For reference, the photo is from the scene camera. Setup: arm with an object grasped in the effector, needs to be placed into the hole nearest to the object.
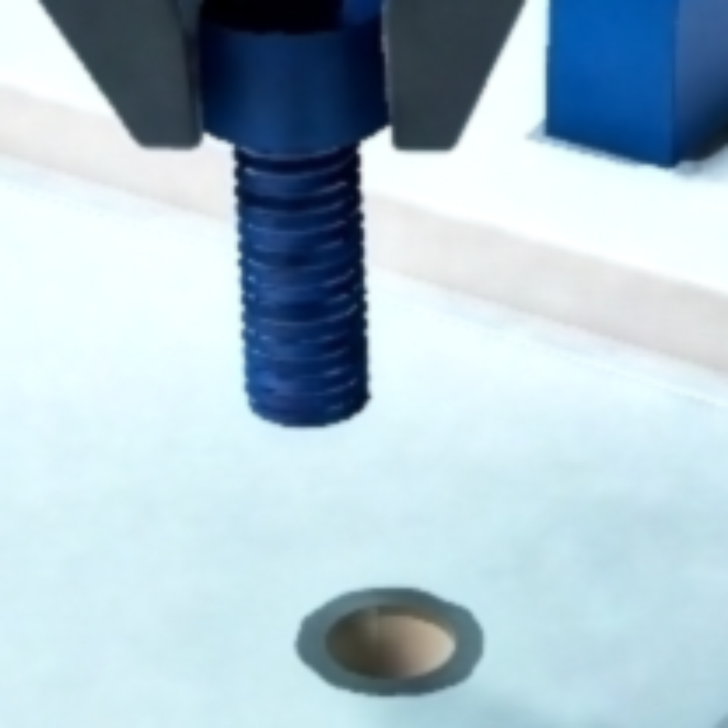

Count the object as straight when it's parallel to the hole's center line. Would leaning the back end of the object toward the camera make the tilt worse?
No
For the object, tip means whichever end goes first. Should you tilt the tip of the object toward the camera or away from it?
away
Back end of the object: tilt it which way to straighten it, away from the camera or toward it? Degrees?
Toward the camera, 5°
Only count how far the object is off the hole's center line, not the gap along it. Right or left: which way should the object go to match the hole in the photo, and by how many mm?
Right, 5 mm
